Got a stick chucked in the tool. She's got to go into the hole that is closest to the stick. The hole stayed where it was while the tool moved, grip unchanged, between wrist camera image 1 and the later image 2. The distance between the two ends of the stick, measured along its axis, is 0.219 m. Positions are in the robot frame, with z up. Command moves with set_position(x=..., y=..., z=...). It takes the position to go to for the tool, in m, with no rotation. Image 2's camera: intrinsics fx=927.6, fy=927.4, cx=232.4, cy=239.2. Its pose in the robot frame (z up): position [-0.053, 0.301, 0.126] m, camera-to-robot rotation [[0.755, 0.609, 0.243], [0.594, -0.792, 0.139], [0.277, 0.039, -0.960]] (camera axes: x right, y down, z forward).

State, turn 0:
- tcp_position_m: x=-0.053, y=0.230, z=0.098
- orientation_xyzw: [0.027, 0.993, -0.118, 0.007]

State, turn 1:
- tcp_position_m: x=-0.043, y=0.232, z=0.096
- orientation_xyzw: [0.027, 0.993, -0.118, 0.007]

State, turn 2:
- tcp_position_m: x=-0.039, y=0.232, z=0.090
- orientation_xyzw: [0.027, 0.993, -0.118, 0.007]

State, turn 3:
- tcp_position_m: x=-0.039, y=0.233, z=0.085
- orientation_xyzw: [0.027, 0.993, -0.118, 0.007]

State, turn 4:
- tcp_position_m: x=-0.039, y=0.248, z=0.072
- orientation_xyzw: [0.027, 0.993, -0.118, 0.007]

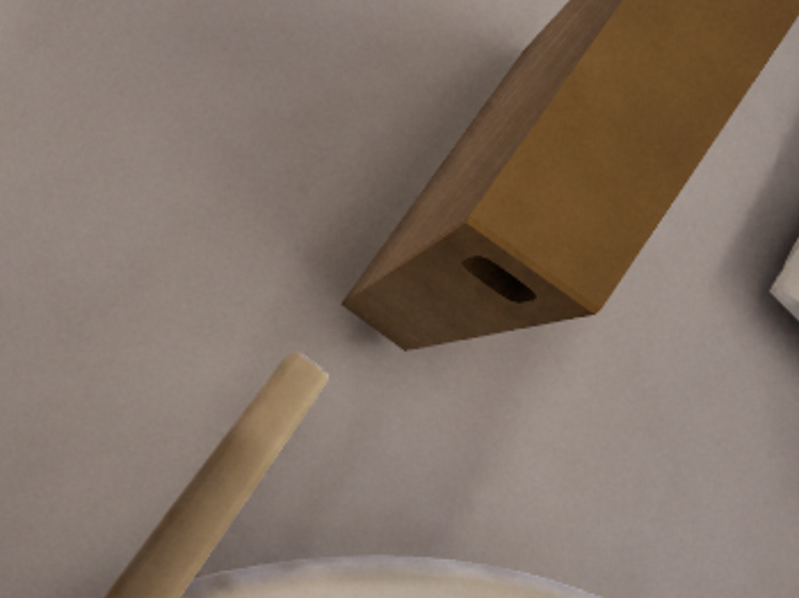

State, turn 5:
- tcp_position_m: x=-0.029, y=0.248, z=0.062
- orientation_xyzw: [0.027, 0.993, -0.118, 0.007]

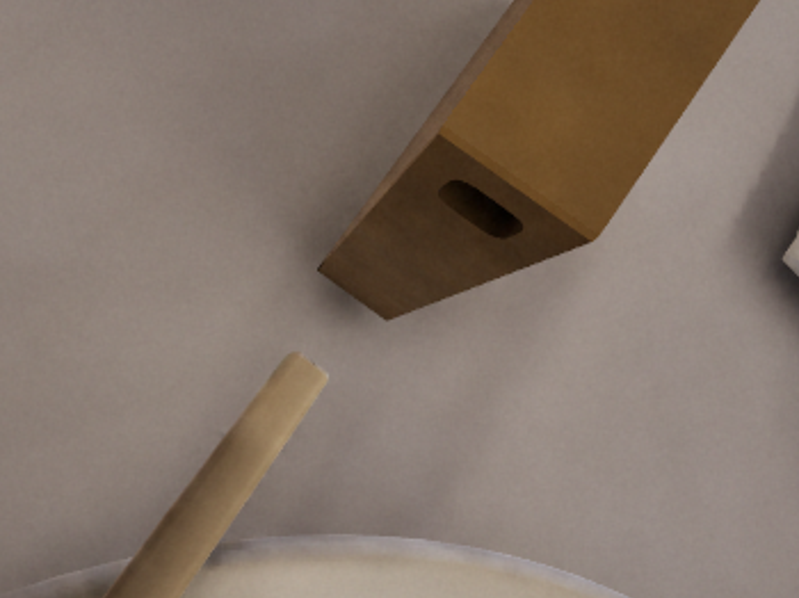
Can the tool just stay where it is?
set_position(x=-0.029, y=0.248, z=0.062)

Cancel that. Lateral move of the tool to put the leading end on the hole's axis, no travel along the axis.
set_position(x=-0.027, y=0.248, z=0.066)

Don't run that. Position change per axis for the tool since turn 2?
x=0.010, y=0.016, z=-0.028
